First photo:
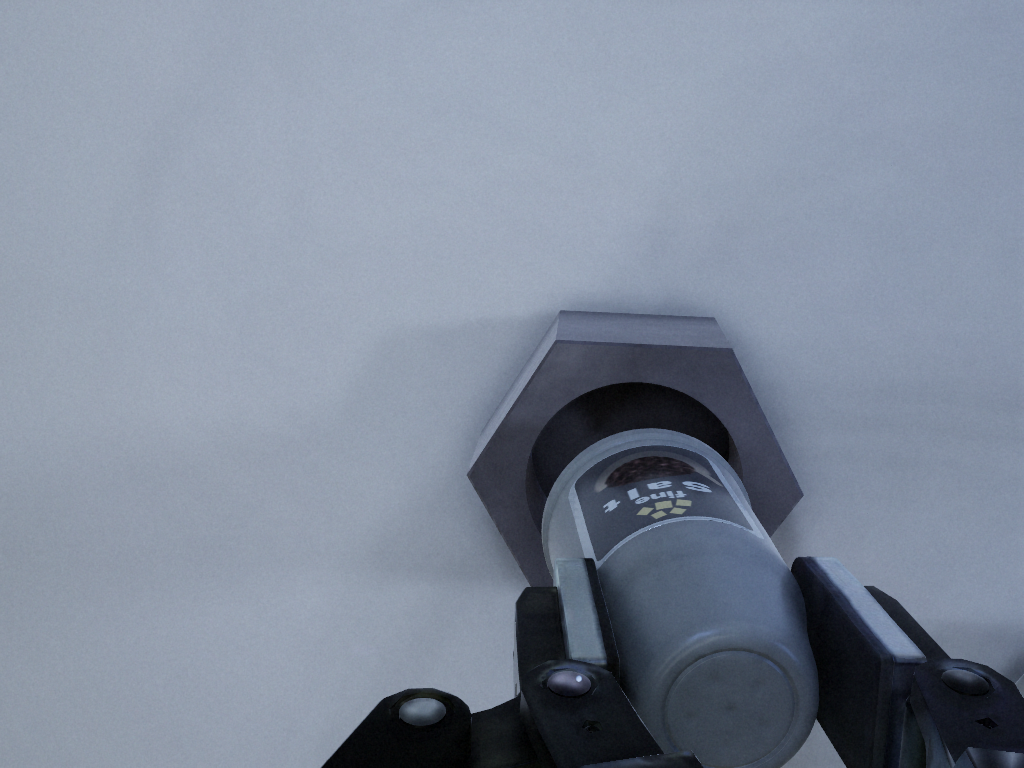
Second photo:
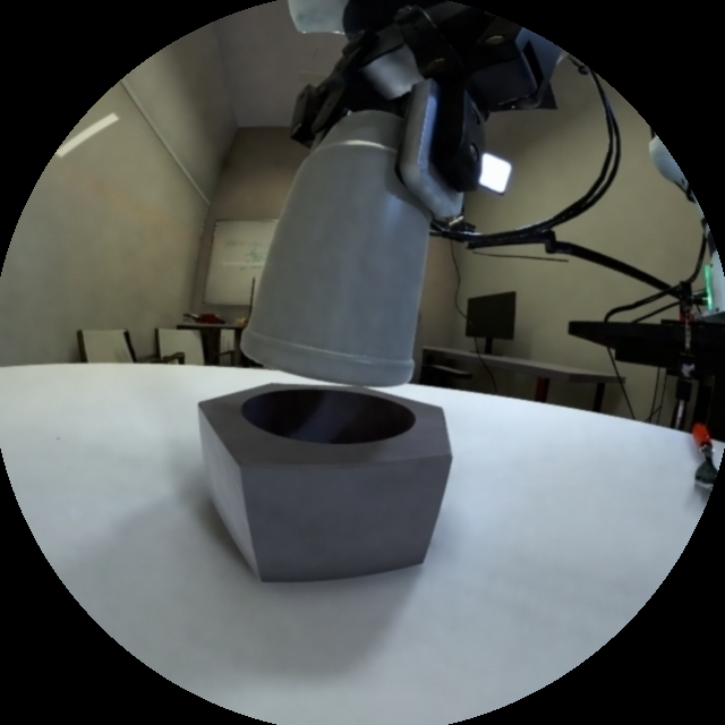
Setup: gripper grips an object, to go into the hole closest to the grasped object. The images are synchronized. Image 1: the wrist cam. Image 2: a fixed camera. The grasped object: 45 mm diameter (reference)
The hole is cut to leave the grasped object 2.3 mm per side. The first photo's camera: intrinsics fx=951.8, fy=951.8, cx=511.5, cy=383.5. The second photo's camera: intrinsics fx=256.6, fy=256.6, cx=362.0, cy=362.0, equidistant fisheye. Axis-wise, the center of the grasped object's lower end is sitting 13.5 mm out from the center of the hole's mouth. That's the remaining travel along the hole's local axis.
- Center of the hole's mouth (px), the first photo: (633, 486)
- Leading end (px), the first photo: (644, 526)
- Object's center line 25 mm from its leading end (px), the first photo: (667, 575)
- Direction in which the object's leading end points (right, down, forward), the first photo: [-0.04, -0.23, 0.97]
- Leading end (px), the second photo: (325, 362)
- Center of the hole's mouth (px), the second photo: (328, 408)
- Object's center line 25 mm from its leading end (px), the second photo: (344, 269)
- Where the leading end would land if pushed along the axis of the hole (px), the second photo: (322, 411)
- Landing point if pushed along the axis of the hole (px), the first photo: (641, 501)
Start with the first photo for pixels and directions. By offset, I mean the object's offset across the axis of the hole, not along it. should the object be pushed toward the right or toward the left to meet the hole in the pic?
toward the left
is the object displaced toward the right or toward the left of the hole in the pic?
toward the right
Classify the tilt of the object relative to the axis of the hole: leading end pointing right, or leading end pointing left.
Left
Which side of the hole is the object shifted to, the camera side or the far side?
The far side, 4.0 mm.
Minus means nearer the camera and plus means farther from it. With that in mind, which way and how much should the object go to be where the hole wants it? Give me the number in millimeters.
-4.0 mm
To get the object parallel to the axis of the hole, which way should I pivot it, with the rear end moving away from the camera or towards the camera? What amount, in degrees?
2° away
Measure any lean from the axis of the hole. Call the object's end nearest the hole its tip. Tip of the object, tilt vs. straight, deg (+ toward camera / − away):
-2°
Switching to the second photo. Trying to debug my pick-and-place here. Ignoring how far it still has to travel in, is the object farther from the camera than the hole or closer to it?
Closer
